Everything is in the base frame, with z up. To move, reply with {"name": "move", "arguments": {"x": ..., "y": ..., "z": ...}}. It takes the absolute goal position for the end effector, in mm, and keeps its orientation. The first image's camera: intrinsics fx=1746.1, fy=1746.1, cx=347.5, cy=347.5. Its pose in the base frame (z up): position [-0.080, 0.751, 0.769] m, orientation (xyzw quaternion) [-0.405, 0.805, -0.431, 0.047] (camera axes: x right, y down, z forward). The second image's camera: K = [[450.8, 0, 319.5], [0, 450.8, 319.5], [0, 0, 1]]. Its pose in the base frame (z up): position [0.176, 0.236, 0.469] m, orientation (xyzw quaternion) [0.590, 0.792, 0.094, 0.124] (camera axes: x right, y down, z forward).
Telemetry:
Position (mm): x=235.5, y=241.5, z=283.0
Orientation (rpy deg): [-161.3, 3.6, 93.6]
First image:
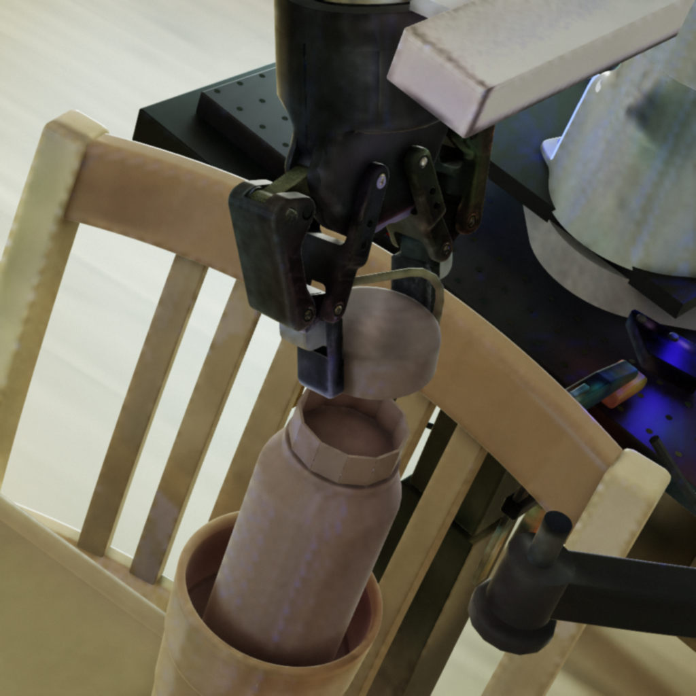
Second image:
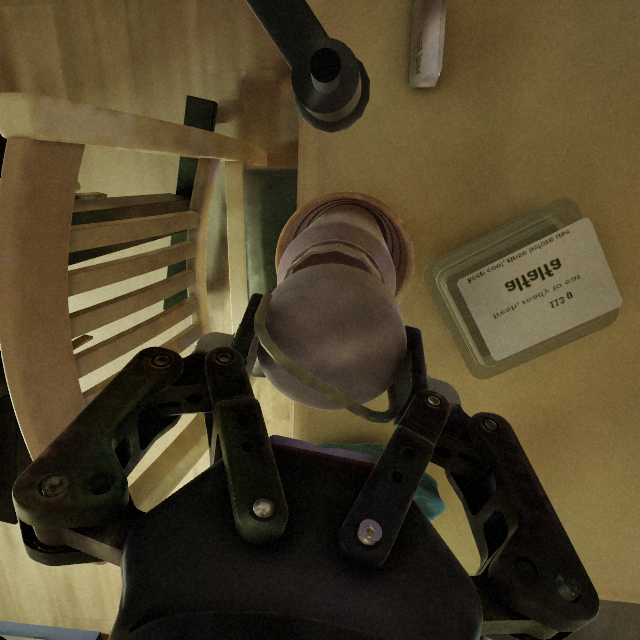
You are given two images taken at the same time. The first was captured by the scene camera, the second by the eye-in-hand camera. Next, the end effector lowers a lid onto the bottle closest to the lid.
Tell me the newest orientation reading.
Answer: [-161.3, 3.6, 93.6]
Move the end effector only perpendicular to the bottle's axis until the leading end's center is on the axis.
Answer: {"name": "move", "arguments": {"x": 233.7, "y": 238.3, "z": 283.0}}
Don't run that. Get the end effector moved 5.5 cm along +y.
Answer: {"name": "move", "arguments": {"x": 235.5, "y": 296.5, "z": 283.0}}
